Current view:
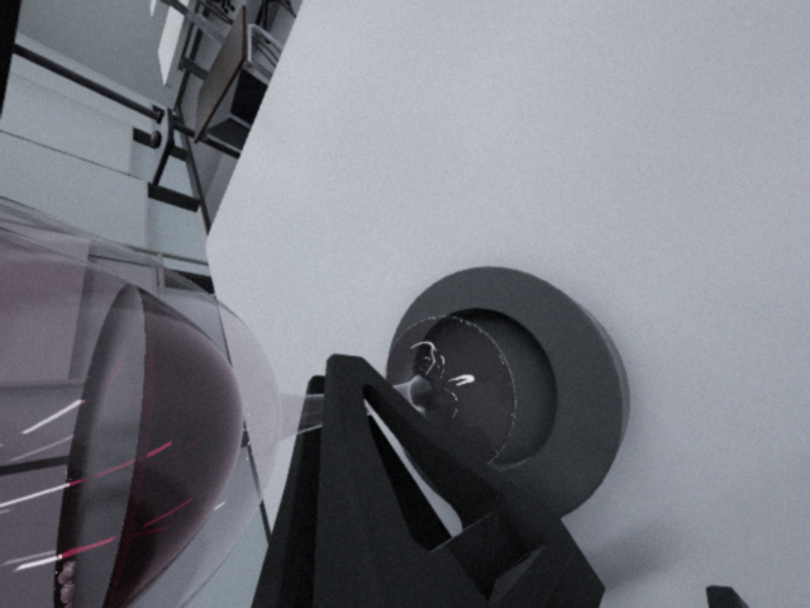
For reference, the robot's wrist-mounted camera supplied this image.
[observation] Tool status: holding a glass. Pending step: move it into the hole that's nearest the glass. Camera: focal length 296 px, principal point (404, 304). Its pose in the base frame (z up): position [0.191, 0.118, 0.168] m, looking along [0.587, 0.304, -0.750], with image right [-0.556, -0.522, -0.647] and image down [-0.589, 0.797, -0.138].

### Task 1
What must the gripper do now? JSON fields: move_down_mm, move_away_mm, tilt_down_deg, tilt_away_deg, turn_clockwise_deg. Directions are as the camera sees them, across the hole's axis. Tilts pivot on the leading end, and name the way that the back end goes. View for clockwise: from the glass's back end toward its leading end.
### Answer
{"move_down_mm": -0.4, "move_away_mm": -14.6, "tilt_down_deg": 0, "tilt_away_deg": 3, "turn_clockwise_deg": 0}
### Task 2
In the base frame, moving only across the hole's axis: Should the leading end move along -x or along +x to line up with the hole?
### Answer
-x
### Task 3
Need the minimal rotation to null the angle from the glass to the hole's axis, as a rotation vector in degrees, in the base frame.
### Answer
[-2, 2, 0]
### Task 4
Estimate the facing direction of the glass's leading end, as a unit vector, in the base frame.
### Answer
[0.03, 0.04, -1.00]
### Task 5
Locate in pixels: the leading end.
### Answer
(440, 390)
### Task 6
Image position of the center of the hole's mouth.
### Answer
(472, 385)
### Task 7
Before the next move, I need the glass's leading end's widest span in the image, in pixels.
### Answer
157
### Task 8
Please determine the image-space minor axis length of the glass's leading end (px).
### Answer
129
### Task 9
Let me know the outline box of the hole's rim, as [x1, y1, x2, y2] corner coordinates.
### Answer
[412, 308, 556, 470]
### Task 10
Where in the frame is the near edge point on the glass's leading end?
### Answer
(514, 379)
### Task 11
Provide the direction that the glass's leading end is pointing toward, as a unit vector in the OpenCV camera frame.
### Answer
[0.60, 0.15, 0.78]
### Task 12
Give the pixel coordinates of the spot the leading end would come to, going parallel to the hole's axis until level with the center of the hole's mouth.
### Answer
(447, 389)
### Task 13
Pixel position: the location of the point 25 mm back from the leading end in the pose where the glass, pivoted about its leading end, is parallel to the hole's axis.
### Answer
(408, 395)
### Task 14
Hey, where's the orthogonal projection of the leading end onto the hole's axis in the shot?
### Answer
(466, 385)
